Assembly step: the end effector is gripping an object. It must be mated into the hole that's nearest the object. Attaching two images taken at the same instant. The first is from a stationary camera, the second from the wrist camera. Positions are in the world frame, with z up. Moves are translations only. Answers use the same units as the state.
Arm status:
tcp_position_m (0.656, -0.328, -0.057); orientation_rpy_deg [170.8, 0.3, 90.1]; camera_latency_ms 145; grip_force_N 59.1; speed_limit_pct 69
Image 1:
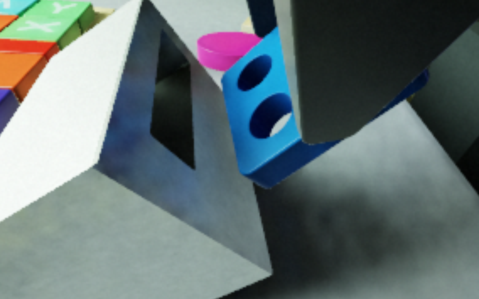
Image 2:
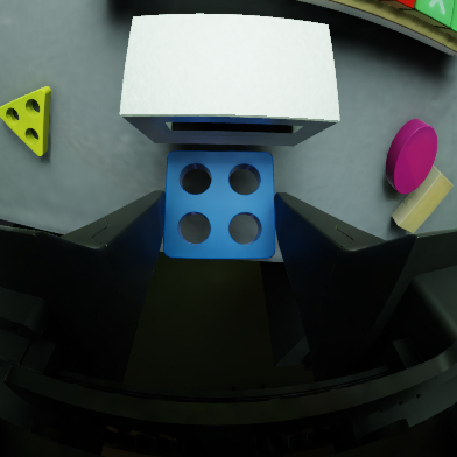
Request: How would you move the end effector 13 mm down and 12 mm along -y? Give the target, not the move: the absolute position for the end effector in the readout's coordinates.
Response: (0.656, -0.340, -0.070)
